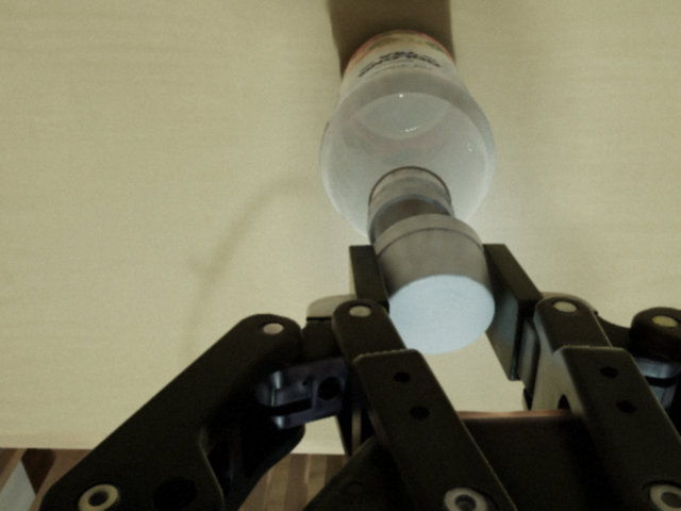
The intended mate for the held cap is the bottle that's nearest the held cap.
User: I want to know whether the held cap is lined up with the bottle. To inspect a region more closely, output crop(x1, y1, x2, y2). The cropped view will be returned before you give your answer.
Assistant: crop(340, 160, 520, 340)
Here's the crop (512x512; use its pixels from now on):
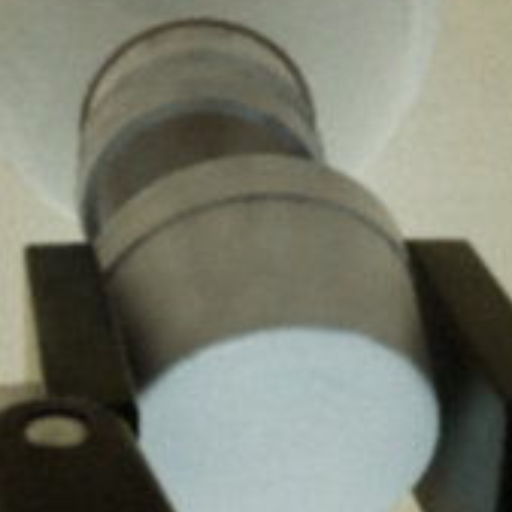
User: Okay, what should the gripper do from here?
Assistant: Tilt the held cap's tail end 4 degrees left and 12 degrees toward the camera, pivoting on its leading end. Shift the held cap 3 mm left and 5 mm toward the camera. Then push it straight on.
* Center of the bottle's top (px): (203, 209)
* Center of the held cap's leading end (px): (241, 285)
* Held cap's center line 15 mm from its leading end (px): (264, 387)
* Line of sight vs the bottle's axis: 26 degrees
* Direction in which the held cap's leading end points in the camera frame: [-0.03, -0.64, 0.77]
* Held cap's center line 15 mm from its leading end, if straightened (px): (250, 361)
